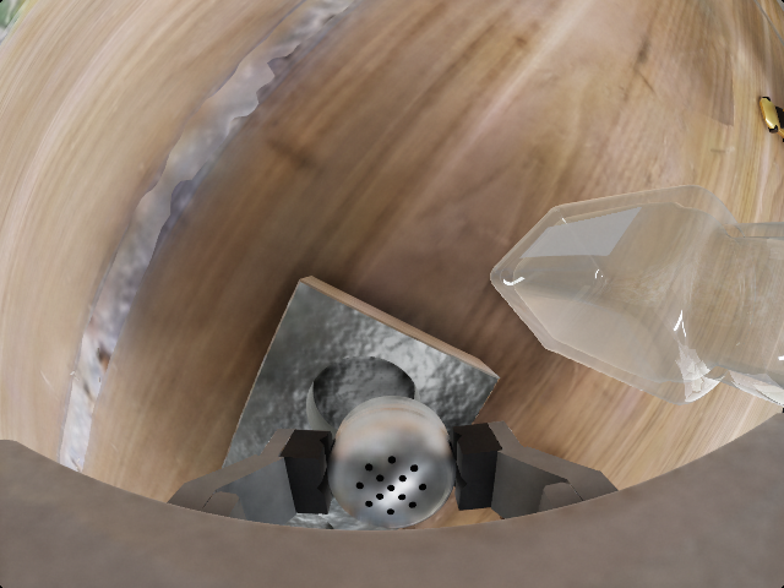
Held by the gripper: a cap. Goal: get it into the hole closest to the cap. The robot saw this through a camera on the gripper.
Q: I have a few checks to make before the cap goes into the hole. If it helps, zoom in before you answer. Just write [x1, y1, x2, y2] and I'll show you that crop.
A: [250, 318, 520, 588]
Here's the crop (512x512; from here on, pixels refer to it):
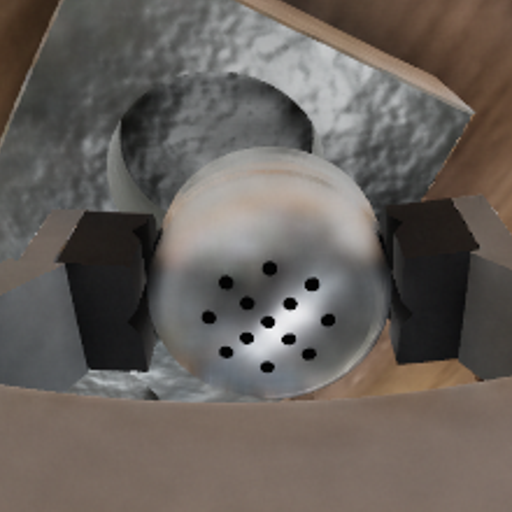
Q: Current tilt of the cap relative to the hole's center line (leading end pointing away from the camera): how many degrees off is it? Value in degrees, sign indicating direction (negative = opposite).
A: 9
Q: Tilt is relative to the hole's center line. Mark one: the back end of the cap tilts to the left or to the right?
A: left
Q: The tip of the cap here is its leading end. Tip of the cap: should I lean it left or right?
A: Left.
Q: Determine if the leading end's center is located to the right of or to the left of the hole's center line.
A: right
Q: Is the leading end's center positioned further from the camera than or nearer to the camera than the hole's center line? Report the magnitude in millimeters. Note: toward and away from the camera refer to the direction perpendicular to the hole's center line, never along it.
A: 10 mm further
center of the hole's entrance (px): x=216, y=175
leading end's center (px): x=270, y=249
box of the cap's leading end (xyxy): [162, 146, 379, 339]
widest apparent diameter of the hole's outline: 218 px
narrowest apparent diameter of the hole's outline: 193 px
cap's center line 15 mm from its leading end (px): x=269, y=294
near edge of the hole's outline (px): x=207, y=71
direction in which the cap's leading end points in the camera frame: [0.01, 0.05, 1.00]
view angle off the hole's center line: 26 degrees
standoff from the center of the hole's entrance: 6 mm
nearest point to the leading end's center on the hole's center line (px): x=215, y=193
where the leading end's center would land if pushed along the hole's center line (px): x=267, y=229
